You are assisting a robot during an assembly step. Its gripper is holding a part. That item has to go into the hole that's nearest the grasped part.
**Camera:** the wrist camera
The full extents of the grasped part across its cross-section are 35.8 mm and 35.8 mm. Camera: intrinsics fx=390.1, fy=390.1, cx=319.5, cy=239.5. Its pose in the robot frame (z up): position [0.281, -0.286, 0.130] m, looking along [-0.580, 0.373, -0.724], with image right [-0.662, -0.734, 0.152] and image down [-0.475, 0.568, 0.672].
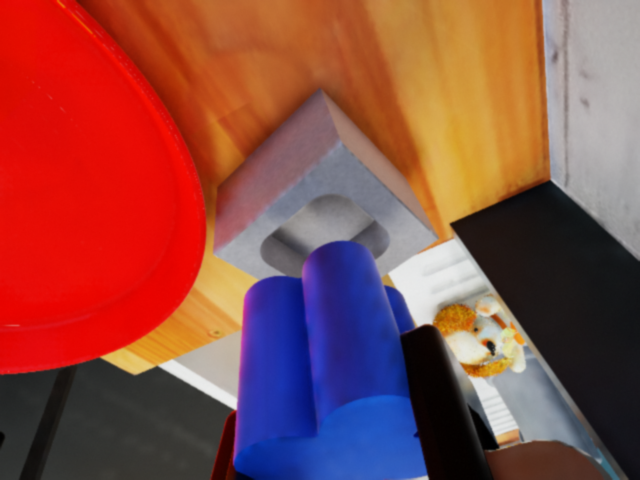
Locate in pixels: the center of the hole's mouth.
(326, 247)
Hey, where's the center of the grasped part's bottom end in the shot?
(327, 304)
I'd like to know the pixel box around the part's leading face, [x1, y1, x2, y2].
[228, 226, 415, 363]
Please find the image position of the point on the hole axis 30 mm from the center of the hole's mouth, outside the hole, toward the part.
(344, 321)
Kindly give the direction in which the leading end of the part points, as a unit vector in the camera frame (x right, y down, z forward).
[-0.11, -0.61, 0.79]
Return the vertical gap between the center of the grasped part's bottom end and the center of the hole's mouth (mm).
29.8 mm
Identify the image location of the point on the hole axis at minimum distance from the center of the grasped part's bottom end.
(344, 320)
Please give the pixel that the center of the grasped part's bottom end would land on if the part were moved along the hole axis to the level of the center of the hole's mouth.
(311, 230)
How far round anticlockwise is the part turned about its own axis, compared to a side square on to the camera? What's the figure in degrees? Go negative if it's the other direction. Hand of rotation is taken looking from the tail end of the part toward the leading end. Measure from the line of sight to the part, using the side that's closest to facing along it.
25.2
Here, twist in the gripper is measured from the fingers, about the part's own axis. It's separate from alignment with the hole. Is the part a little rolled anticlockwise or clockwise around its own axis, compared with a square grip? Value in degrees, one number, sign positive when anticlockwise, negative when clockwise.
-0.3
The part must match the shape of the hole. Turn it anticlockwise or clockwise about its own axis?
Anticlockwise
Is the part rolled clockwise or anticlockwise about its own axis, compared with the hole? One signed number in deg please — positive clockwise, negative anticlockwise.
10.5
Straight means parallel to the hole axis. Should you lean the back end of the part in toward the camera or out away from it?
away
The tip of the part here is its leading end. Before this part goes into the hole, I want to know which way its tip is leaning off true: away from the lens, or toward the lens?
Away from the lens
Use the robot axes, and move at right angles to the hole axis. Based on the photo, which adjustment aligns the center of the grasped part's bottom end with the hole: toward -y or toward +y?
+y
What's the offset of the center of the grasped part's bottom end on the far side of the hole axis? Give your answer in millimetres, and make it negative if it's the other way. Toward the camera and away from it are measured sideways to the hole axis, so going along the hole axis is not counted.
-8.9
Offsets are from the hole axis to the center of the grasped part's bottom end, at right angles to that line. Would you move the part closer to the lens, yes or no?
No
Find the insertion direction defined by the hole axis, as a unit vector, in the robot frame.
[0.00, 0.00, -1.00]
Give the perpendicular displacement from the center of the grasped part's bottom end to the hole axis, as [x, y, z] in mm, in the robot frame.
[-9.4, 1.9, 0.0]
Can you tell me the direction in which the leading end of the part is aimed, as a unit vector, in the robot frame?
[-0.10, 0.03, -0.99]
